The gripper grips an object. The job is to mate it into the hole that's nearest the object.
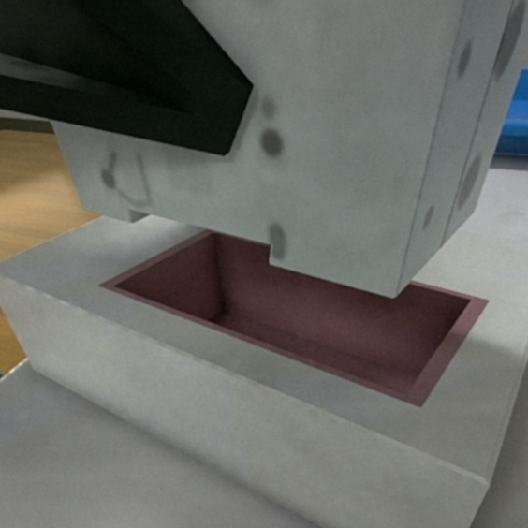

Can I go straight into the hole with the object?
No. Shift the object 3.2 mm right and 8.4 mm away from the camera. Then slide it straight in.
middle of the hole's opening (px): (284, 292)
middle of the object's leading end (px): (267, 213)
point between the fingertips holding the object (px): (296, 96)
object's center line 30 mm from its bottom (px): (252, 17)
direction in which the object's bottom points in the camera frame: [0.05, 0.75, 0.66]
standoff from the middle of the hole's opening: 22.9 mm
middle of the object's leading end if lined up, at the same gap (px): (282, 197)
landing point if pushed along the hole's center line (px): (271, 312)
